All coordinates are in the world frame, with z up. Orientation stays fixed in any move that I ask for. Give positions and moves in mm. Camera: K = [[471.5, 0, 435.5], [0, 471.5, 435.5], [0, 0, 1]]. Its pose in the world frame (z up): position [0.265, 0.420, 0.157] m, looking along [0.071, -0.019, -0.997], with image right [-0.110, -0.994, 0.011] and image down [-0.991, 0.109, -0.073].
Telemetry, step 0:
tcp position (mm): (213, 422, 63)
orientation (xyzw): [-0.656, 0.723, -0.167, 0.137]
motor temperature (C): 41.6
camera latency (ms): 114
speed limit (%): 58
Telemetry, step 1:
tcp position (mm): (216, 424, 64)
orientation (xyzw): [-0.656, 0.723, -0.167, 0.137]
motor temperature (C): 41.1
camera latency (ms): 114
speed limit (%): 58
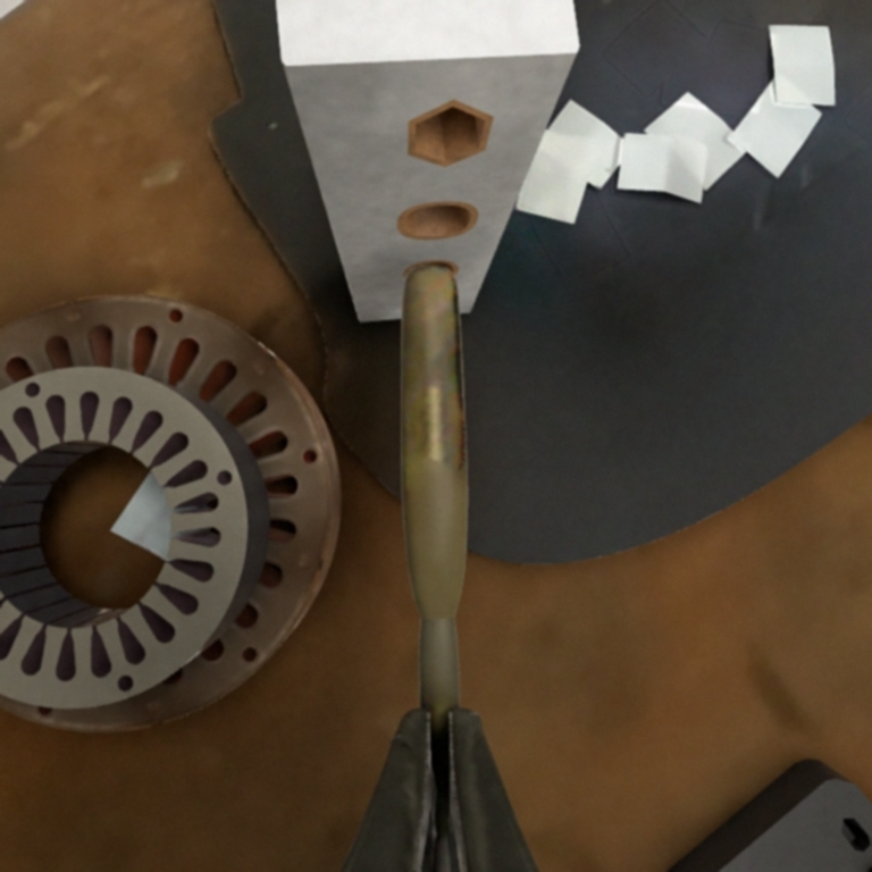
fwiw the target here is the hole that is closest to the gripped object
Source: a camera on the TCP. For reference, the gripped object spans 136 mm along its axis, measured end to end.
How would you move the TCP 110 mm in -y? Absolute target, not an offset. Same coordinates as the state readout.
(216, 314, 64)
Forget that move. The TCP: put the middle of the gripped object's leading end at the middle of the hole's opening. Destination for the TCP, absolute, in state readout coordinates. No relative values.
(224, 422, 71)
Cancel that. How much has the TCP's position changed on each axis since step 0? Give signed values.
(3, 2, 1)
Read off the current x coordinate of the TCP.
216 mm
